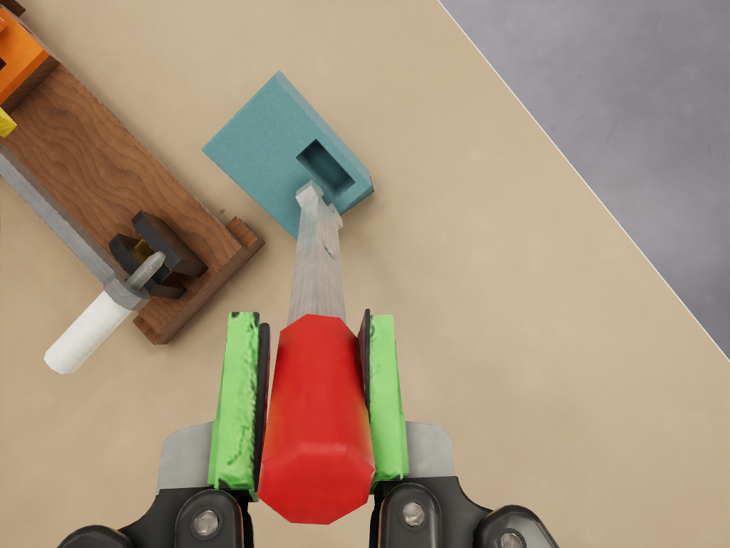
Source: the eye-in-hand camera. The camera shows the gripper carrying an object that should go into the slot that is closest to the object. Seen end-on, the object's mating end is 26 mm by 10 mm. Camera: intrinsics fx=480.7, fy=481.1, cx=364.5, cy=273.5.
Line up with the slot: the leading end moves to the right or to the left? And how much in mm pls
right, 2.3 mm
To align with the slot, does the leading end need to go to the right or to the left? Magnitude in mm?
right, 2.3 mm
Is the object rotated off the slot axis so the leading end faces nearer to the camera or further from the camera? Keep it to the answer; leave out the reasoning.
further
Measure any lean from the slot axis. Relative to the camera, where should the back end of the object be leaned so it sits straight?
Away from the camera
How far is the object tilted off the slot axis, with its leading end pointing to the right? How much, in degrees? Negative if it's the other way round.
-1
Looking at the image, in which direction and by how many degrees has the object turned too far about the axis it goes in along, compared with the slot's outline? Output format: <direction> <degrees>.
clockwise 6
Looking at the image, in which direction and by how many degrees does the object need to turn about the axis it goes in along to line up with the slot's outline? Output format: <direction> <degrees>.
counterclockwise 6
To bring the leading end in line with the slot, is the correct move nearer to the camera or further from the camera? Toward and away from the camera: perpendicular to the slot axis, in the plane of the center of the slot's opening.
nearer
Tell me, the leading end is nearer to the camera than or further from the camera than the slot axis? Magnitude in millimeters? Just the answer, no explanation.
further, 15.9 mm
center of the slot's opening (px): (326,170)
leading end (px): (319,201)
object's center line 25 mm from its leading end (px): (319,216)
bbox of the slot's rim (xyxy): [295, 138, 355, 199]
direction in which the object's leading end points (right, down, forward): [-0.08, -0.43, 0.90]
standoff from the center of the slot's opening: 3.8 mm
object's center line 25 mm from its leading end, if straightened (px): (318,219)
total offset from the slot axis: 16.0 mm
